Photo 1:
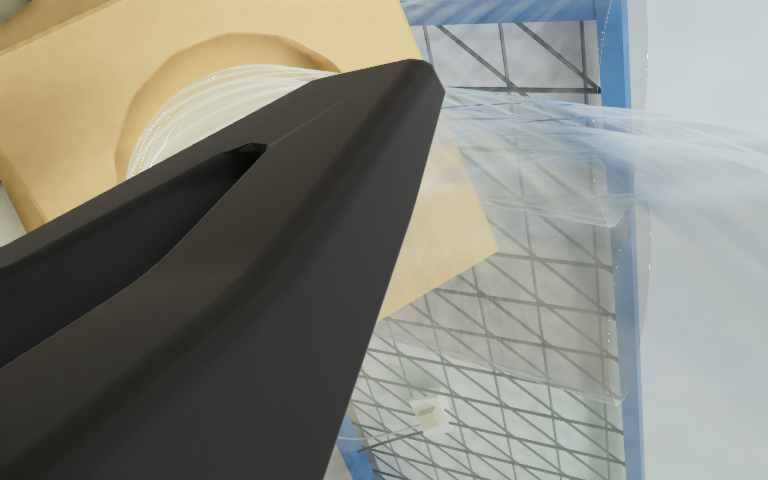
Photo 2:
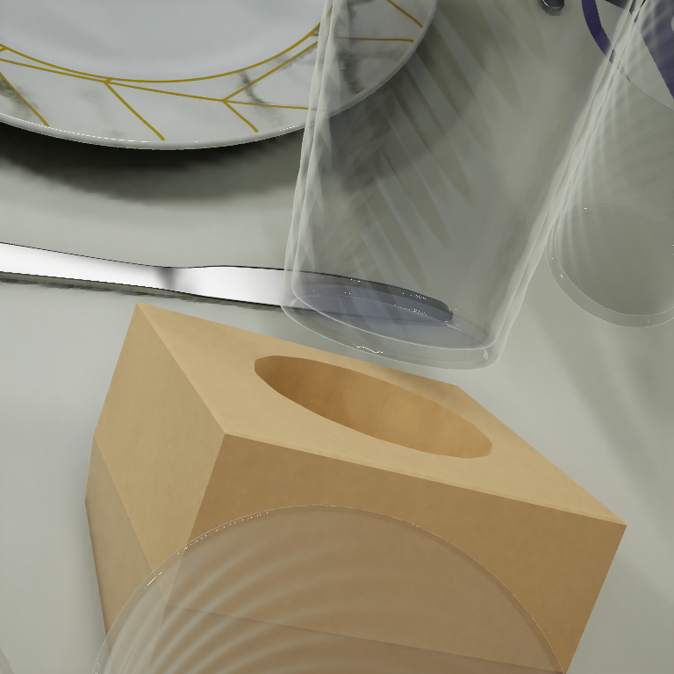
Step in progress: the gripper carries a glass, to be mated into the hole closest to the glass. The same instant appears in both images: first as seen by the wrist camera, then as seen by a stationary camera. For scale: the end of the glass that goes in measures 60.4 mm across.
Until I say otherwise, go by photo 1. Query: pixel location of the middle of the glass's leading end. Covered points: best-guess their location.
(259, 195)
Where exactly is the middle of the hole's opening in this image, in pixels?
(253, 168)
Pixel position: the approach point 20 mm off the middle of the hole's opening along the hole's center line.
(270, 183)
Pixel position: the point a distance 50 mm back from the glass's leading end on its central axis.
(339, 279)
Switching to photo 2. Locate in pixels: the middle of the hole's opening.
(373, 404)
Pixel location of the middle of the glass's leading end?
(388, 330)
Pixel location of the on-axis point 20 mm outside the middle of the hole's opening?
(400, 330)
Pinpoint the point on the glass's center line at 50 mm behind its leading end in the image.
(441, 136)
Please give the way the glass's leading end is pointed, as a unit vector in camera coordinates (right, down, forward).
[-0.24, 0.94, 0.25]
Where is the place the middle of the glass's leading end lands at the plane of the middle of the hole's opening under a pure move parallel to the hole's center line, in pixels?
(363, 398)
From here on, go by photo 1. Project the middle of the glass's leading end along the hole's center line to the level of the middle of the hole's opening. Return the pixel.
(245, 179)
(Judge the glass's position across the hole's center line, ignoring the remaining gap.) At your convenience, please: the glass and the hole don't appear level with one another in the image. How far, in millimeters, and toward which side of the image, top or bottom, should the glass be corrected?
Toward the top, 2.8 mm
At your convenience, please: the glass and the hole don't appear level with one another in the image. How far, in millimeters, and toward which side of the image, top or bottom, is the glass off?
Toward the bottom, 2.8 mm
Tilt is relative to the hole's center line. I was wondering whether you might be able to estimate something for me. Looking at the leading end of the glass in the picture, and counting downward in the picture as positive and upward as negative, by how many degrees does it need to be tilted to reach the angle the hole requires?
+4.7°
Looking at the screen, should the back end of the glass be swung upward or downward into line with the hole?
upward
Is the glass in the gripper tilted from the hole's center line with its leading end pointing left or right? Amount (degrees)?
left, 4.0°
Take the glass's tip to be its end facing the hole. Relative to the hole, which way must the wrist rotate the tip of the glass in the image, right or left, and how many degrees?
Right, 4.0 degrees
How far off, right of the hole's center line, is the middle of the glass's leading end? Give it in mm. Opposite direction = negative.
-2.2
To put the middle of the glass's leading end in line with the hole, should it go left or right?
right
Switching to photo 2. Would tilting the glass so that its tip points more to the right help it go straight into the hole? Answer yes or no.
no
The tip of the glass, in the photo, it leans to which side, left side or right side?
right
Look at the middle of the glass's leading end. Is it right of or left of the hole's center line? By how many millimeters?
left, 2.8 mm
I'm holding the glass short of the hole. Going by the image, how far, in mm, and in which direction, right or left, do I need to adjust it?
2.8 mm, right
